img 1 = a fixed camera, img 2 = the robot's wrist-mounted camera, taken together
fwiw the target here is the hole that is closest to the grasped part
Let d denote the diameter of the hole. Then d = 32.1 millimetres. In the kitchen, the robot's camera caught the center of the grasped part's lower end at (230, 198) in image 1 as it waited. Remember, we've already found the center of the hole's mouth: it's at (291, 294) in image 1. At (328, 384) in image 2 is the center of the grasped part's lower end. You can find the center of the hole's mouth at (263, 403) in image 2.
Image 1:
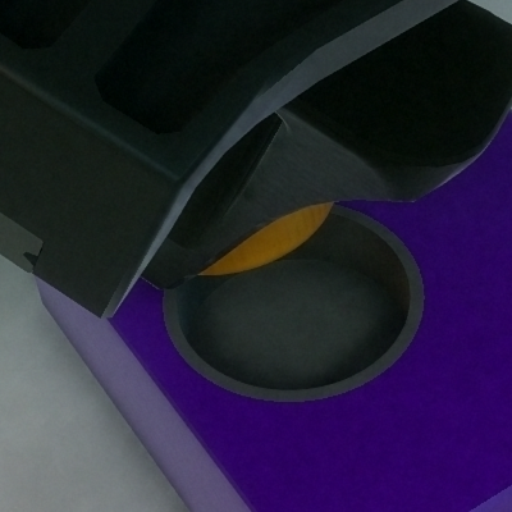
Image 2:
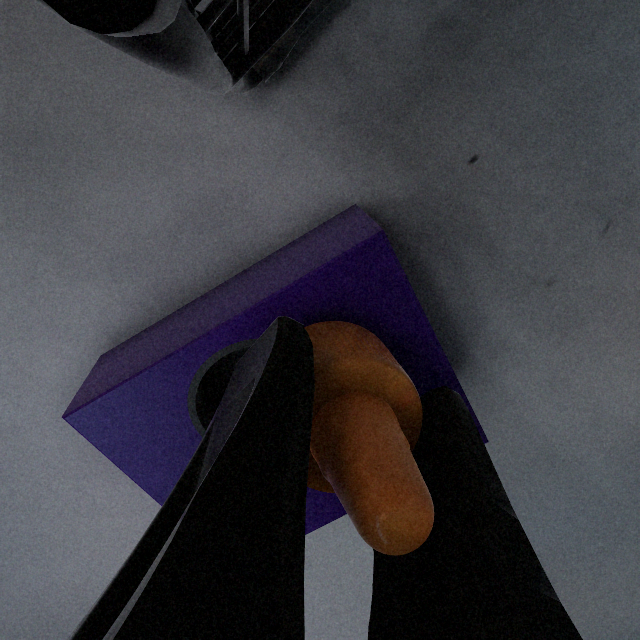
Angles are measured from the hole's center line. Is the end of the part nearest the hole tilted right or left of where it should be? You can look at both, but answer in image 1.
right
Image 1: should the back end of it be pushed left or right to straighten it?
right
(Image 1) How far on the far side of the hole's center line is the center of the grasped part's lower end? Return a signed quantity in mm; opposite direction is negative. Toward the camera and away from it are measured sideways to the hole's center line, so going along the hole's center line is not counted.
15
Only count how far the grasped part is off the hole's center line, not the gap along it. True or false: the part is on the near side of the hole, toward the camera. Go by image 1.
False
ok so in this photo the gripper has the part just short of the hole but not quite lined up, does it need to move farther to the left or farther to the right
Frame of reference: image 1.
farther to the right
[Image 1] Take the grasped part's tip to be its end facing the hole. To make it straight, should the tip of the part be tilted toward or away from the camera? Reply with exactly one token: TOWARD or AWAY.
AWAY
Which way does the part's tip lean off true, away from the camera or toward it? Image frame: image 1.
Toward
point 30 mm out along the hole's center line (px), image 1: (275, 138)
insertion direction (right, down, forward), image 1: [0.16, 0.71, 0.68]
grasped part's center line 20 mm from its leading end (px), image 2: (352, 431)
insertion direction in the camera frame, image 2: [-0.13, -0.43, 0.89]
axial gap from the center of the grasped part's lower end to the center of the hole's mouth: 4 mm
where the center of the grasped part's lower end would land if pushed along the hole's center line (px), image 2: (325, 373)
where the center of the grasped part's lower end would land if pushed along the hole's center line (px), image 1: (233, 219)
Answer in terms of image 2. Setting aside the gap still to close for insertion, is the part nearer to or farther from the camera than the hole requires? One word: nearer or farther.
nearer
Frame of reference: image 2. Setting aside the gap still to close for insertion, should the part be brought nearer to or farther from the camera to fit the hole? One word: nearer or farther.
farther
